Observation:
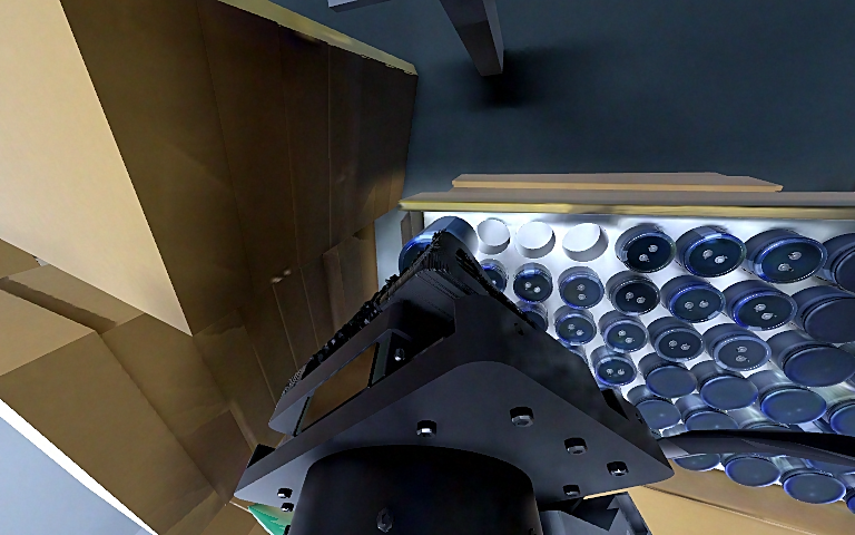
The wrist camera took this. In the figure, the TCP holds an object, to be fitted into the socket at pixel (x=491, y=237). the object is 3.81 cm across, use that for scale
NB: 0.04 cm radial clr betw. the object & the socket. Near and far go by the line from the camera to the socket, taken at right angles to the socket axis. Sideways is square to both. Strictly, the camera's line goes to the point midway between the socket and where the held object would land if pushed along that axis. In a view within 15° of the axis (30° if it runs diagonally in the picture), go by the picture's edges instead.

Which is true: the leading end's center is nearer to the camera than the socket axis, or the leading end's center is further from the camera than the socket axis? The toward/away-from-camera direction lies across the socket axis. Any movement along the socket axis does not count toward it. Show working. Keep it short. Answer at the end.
Leading end at (451, 242), socket at (491, 237)
Gap along the axis ≈ 108.7 mm
Pushed straight in, it lands at (475, 212)
Its miss has a component of 15.3 px nearer to the camera
Scale that way ≈ 0.94 px/mm
Offset = 15.3 / 0.94 = 16.3 mm
Final answer: nearer
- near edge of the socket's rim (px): (500, 221)
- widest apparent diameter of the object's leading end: 55 px
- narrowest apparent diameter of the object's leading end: 51 px
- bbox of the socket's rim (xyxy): [472, 219, 510, 255]
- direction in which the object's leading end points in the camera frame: [0.30, -0.37, 0.88]
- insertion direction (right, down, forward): [0.31, -0.37, 0.87]
